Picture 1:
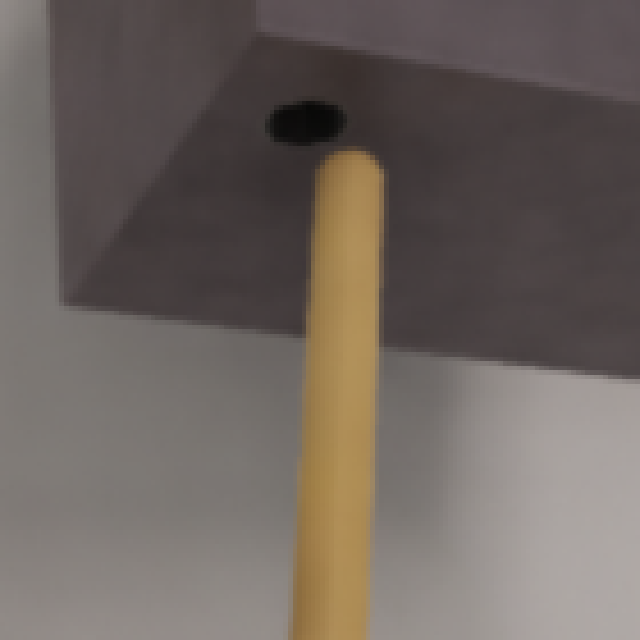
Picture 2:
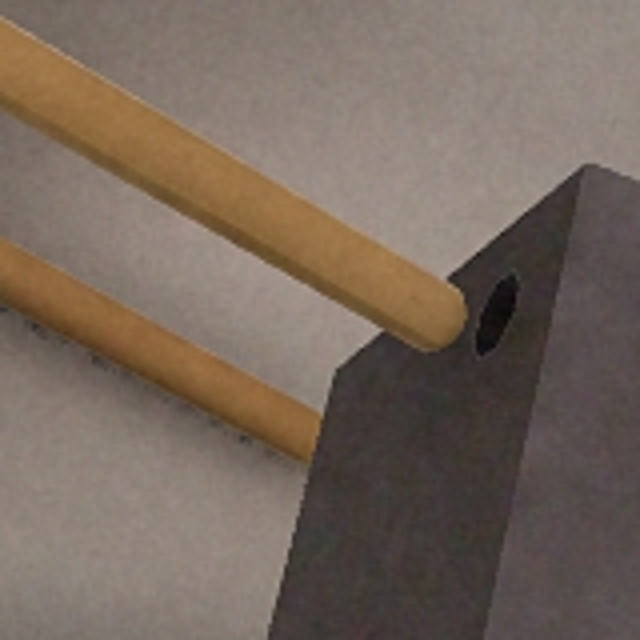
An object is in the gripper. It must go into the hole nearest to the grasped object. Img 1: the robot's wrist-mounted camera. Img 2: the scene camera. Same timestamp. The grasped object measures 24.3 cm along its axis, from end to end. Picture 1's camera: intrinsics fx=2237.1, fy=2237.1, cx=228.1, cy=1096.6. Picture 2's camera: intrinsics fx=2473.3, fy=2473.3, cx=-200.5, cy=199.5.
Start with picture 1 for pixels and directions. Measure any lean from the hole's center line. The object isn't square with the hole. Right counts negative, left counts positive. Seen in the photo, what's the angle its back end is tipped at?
5°

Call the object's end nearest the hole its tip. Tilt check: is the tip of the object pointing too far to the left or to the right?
right

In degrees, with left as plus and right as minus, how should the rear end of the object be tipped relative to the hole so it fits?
-5°

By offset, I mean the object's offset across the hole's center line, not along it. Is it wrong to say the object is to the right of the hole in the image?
No

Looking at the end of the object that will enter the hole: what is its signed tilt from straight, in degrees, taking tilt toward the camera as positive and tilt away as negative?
-6°

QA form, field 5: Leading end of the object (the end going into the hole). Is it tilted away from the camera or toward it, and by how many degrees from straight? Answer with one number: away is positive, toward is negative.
6°

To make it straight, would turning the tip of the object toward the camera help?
Yes
